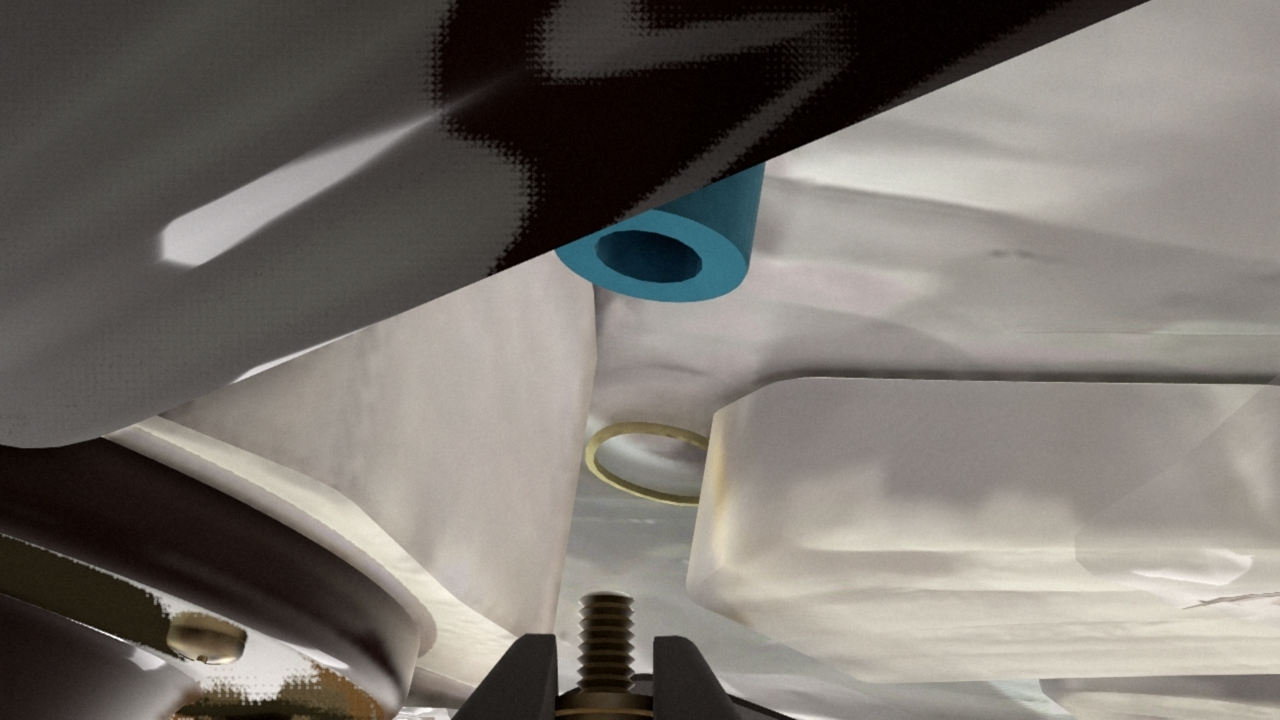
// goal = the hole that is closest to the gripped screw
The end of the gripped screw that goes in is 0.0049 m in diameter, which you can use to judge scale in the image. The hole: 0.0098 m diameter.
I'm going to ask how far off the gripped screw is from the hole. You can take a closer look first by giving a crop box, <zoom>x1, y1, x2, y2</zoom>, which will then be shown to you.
<zoom>330, 60, 990, 720</zoom>
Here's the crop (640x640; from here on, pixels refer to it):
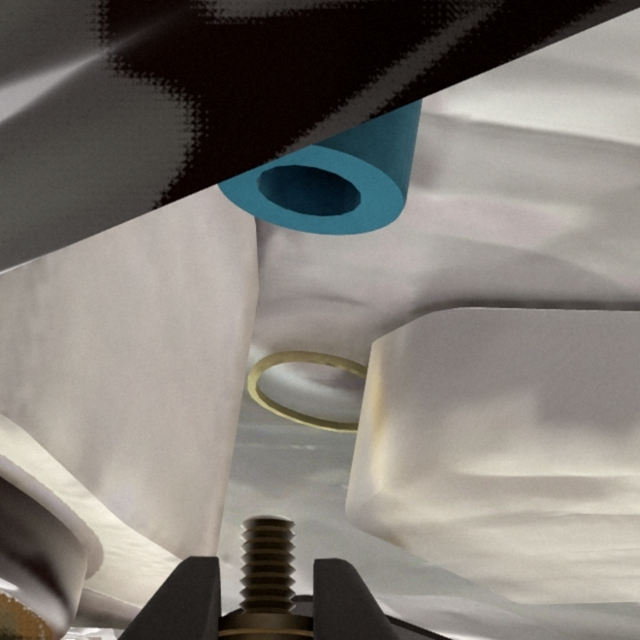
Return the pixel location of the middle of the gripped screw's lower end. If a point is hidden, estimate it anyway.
(268, 519)
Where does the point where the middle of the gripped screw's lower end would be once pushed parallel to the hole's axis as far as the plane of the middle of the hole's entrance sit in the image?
(323, 222)
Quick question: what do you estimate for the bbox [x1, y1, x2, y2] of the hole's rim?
[257, 164, 360, 216]
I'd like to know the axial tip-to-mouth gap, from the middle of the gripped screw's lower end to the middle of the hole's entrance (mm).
29.6
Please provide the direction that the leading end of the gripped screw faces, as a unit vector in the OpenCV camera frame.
[0.00, -0.92, 0.38]
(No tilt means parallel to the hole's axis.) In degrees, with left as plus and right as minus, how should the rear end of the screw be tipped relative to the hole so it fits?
+10°
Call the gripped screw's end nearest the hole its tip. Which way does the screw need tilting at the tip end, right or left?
Right
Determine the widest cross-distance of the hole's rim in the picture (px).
105
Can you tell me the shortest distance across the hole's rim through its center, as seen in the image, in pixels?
48
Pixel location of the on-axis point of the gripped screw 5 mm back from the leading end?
(267, 576)
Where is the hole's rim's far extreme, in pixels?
(304, 214)
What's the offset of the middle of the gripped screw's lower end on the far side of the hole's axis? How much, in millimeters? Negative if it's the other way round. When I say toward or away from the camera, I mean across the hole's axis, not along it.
+6.0
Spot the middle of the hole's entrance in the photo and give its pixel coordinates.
(308, 191)
